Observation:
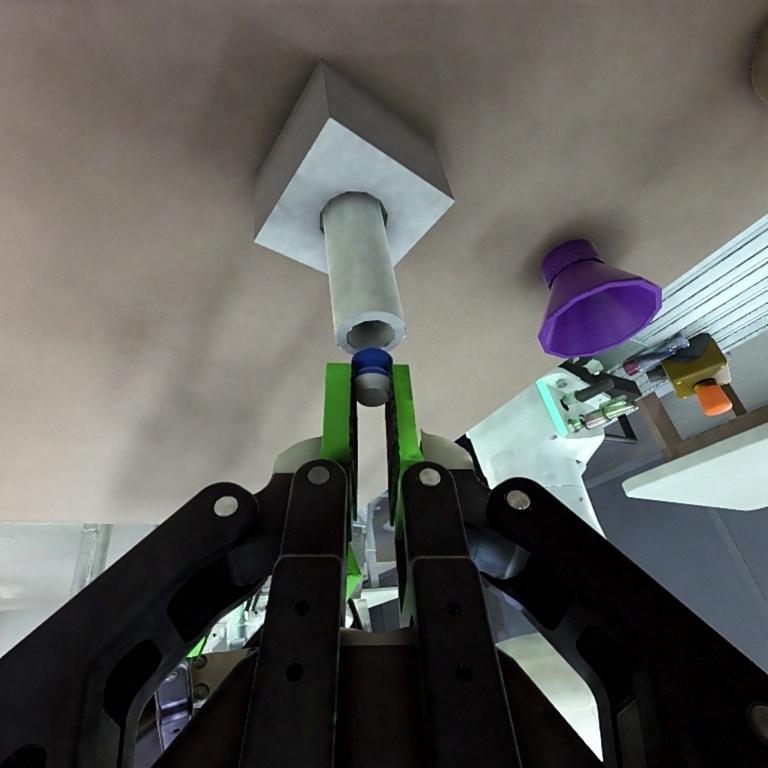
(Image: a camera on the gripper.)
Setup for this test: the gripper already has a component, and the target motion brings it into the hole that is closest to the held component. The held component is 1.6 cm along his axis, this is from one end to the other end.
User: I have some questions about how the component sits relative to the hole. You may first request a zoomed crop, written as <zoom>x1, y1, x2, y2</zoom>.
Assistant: <zoom>310, 300, 430, 420</zoom>
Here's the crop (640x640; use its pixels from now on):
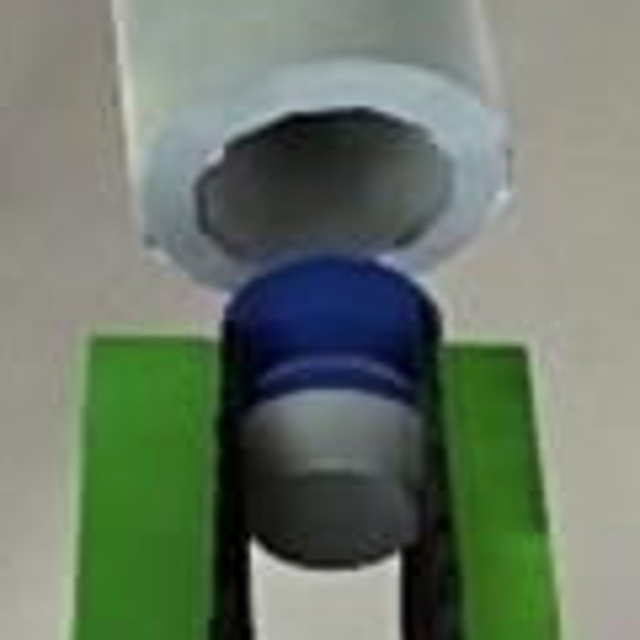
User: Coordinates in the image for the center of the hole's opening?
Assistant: [325, 194]
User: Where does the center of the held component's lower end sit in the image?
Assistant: [331, 302]
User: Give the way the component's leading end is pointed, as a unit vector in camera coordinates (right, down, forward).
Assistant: [-0.02, -0.79, 0.62]
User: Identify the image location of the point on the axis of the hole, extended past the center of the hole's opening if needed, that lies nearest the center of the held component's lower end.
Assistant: [334, 248]
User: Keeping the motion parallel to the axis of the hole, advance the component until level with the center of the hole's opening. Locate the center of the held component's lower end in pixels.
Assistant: [323, 248]
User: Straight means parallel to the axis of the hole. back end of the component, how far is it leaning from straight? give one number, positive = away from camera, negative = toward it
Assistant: -6.4°
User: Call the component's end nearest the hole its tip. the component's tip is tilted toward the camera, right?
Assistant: no
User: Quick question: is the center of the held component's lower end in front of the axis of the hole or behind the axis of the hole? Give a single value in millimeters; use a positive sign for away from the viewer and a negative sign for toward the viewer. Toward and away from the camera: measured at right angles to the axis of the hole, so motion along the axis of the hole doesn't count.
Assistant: 5.1
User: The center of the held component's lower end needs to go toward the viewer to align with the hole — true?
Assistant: Yes
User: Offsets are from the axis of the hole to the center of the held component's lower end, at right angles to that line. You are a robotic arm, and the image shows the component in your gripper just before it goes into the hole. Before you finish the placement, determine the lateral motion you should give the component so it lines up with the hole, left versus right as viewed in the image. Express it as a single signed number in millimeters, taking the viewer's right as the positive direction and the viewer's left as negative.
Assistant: +0.6 mm
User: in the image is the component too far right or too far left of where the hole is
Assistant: too far left
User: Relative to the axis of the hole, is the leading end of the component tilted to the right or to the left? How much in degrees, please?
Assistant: Right, 6.4 degrees
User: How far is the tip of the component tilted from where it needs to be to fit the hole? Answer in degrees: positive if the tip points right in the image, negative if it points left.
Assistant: +6.4°
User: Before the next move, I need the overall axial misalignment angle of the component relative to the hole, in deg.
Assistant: 9.0 degrees
